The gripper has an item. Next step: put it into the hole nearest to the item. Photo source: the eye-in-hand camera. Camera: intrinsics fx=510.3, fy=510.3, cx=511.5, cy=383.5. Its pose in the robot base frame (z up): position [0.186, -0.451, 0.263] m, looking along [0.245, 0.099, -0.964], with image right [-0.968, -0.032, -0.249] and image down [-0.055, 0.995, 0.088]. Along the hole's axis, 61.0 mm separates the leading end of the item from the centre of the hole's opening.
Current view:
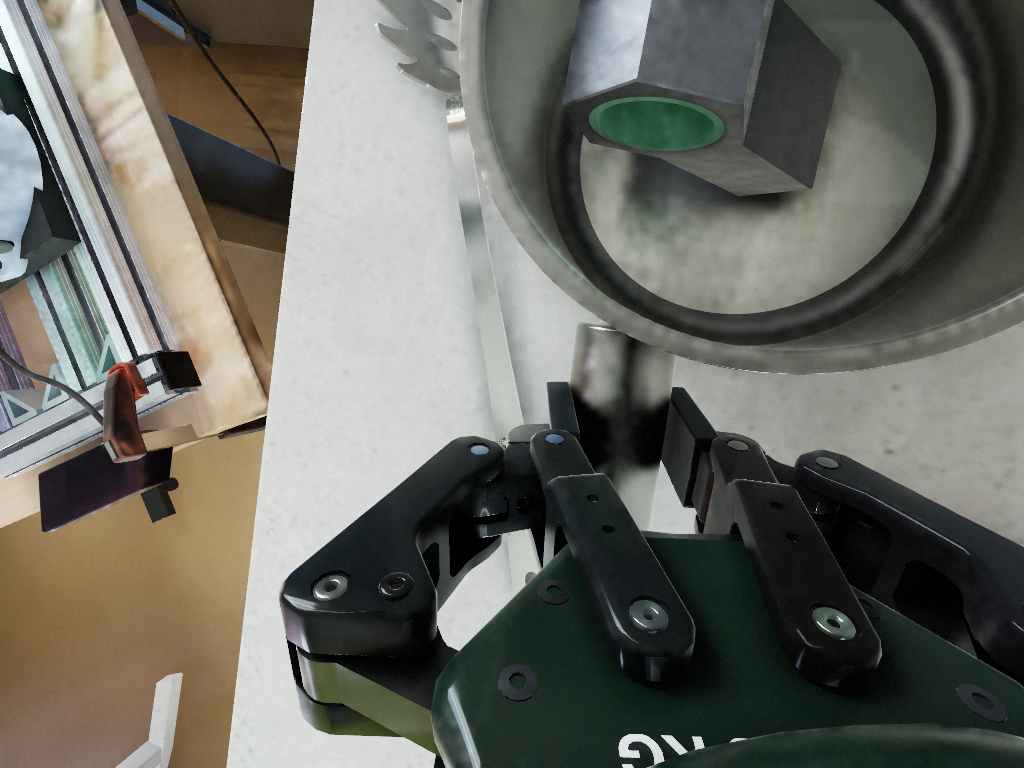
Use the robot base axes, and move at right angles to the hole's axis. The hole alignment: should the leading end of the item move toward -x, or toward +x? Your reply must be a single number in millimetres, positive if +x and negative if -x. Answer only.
4.1
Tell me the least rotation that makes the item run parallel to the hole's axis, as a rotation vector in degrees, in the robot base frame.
[4, -1, -3]
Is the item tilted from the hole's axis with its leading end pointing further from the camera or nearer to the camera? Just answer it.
nearer
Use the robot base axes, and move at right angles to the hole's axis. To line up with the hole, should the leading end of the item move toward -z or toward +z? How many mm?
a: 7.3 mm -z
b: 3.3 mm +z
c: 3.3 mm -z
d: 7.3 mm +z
a
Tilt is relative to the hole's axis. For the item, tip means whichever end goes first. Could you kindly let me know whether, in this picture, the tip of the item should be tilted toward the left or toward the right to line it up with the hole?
The tip should be tilted toward the right.
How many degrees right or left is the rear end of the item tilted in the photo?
3° right.
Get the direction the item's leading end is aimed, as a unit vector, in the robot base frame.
[-0.09, -0.99, 0.06]
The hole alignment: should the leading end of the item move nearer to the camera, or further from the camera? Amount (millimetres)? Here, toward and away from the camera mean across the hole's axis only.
further, 7.5 mm
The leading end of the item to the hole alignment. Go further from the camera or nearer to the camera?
further
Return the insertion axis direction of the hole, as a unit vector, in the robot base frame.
[-0.14, -0.99, 0.00]
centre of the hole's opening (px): (654, 127)
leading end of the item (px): (628, 326)
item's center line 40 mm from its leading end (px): (610, 450)
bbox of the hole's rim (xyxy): [596, 100, 715, 148]
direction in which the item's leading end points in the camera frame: [0.10, -0.98, -0.18]
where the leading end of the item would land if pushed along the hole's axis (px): (669, 118)
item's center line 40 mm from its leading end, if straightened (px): (603, 451)
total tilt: 5°
